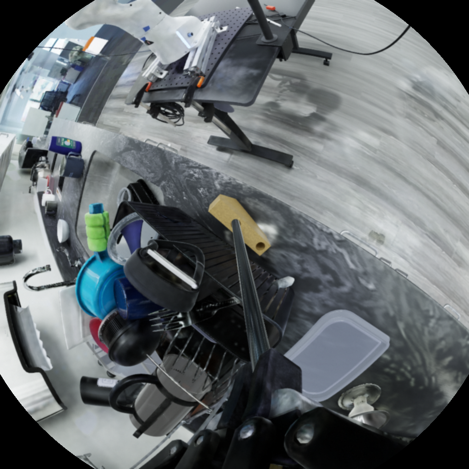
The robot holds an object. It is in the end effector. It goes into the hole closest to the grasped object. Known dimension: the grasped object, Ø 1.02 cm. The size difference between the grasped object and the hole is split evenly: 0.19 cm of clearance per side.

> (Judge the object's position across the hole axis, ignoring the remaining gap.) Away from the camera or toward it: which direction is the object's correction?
Away from the camera.
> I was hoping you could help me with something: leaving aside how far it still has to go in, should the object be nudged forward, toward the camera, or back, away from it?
back
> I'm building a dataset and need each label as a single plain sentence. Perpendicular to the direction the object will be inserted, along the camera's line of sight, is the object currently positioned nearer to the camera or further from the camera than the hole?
It is positioned nearer to the camera.
